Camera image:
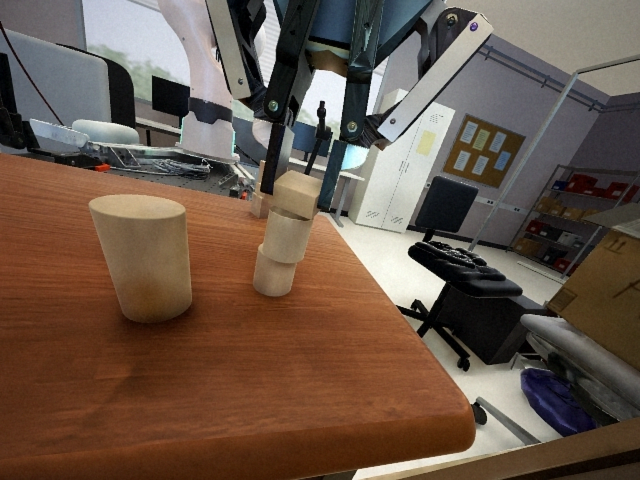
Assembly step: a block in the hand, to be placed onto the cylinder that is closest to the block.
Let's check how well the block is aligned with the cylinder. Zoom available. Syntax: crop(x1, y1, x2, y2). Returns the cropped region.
crop(240, 140, 340, 240)
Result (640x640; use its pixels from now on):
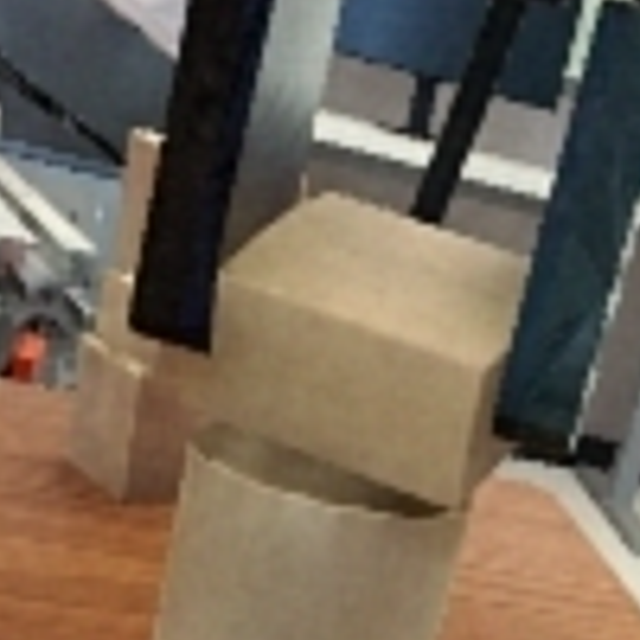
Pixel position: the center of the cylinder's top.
[336, 463]
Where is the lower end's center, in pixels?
[376, 406]
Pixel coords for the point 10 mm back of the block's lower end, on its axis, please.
[392, 313]
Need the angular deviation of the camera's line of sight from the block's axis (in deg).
64
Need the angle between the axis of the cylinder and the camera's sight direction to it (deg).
75
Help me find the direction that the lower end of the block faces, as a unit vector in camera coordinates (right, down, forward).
[-0.21, 0.80, 0.56]
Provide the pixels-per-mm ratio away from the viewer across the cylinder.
2.6
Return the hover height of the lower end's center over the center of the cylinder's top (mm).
6
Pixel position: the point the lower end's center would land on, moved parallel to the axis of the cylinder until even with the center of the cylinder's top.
[363, 464]
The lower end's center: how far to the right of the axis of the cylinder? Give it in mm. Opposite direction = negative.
+3
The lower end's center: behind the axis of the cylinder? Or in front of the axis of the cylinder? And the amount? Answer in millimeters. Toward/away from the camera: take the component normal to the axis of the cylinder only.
Can't tell exactly from this view: probably between 3 mm in front and 8 mm behind. I'd look again from closer, or from another side.
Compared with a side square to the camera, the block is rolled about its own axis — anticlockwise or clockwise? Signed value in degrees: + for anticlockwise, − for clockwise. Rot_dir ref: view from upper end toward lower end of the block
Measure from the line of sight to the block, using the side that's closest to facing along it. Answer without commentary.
-21
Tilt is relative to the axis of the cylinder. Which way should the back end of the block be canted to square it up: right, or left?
It should be canted right.
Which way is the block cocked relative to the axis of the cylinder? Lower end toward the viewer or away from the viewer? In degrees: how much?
14 deg away
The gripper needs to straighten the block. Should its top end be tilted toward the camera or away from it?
away
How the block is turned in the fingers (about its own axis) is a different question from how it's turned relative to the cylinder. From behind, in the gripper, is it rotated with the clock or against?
with
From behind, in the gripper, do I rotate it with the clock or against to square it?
against
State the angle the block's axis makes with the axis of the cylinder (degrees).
14
